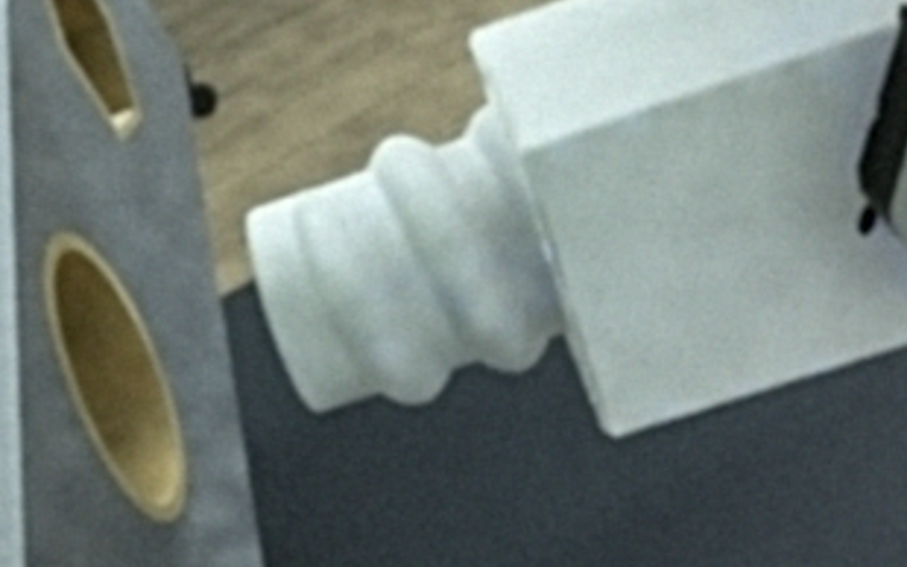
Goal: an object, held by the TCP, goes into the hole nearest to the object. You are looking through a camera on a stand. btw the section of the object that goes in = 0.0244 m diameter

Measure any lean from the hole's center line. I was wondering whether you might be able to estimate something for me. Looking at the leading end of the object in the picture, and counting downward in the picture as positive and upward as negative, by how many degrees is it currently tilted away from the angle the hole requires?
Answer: -3°
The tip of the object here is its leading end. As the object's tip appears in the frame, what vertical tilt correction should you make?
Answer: Tip tilted down
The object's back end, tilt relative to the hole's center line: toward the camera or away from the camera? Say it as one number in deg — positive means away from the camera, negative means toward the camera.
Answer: 3
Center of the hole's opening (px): [119, 375]
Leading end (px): [281, 312]
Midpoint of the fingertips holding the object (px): [890, 126]
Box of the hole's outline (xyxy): [53, 248, 178, 504]
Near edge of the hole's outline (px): [78, 391]
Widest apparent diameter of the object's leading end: 210 px
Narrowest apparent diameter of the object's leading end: 28 px
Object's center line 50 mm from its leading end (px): [796, 141]
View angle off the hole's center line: 73°
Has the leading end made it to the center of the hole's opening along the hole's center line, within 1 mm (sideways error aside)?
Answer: No
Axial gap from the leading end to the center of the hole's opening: 16.9 mm
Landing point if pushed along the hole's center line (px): [121, 374]
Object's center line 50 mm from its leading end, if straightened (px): [792, 115]
